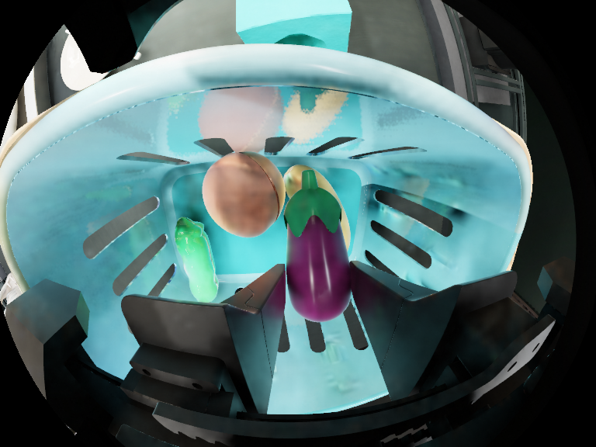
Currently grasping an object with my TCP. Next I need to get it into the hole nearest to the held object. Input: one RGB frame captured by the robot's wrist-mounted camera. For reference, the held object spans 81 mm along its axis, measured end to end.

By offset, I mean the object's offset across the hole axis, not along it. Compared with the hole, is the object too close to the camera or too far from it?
Too far
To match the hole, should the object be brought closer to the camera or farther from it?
Closer
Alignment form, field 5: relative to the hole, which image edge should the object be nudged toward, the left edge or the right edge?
Right edge
